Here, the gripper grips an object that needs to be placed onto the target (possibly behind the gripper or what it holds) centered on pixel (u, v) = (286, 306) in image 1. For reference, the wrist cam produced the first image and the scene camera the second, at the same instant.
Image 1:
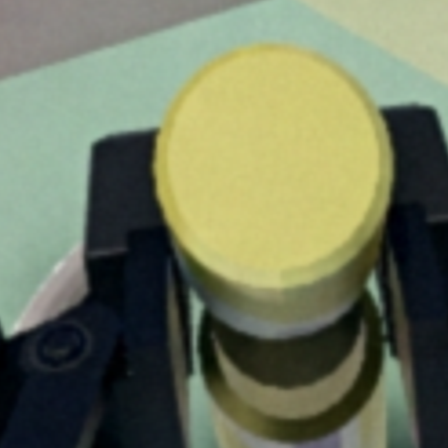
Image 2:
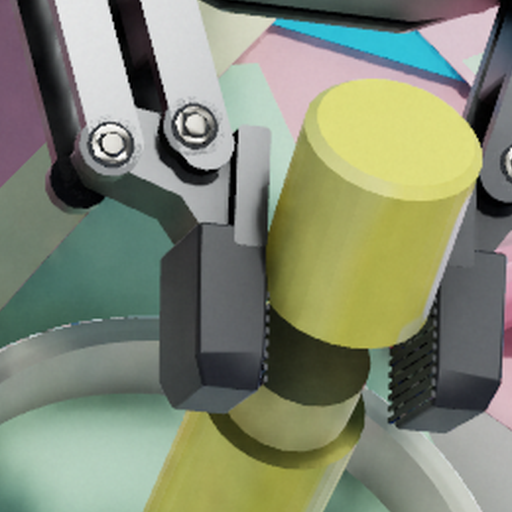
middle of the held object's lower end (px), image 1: [276, 223]
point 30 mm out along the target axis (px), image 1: [270, 183]
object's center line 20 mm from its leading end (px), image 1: [273, 168]
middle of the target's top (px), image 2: [306, 351]
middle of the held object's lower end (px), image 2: [344, 286]
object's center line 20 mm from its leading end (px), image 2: [387, 158]
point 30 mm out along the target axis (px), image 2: [378, 195]
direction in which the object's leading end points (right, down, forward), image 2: [-0.25, 0.75, 0.62]
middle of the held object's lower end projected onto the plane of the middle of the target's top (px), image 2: [307, 366]
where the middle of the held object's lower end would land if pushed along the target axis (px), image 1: [284, 284]
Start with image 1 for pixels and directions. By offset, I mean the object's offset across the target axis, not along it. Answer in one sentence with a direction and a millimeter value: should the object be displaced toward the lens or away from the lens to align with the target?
It should be displaced 2.2 mm toward the lens.
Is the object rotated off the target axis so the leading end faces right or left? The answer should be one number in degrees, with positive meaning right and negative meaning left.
-1
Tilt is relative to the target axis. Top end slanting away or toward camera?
toward
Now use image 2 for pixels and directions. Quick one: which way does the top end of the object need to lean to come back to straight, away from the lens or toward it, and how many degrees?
Toward the lens, 8°
